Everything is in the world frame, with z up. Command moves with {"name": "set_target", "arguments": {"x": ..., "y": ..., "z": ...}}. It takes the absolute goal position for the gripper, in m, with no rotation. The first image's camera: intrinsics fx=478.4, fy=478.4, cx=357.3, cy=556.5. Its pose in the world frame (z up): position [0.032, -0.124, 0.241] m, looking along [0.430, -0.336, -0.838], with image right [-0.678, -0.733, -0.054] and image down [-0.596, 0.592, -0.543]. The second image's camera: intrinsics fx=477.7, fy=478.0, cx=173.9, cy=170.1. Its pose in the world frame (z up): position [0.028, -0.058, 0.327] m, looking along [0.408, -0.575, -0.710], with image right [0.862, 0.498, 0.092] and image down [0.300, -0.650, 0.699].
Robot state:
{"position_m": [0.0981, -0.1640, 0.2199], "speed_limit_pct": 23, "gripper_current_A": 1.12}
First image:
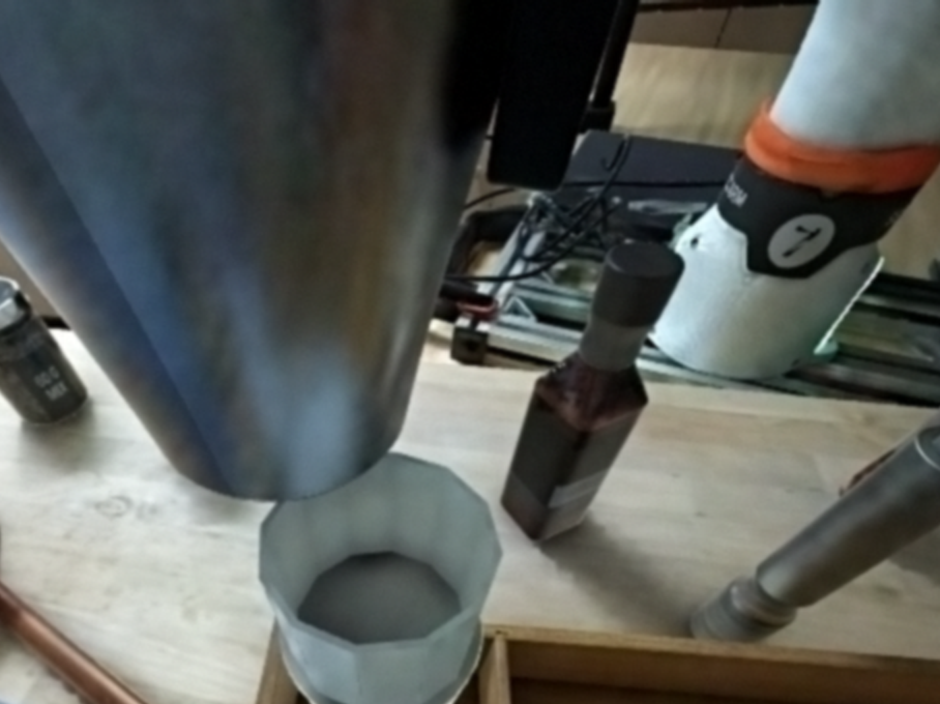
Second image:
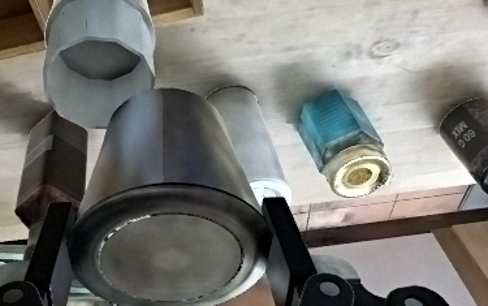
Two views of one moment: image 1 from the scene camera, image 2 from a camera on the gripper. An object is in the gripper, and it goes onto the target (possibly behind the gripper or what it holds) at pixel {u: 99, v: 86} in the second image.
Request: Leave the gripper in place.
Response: {"name": "set_target", "arguments": {"x": 0.0981, "y": -0.1640, "z": 0.2199}}
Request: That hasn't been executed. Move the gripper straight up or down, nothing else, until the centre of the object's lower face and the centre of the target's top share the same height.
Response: {"name": "set_target", "arguments": {"x": 0.0981, "y": -0.1640, "z": 0.2114}}
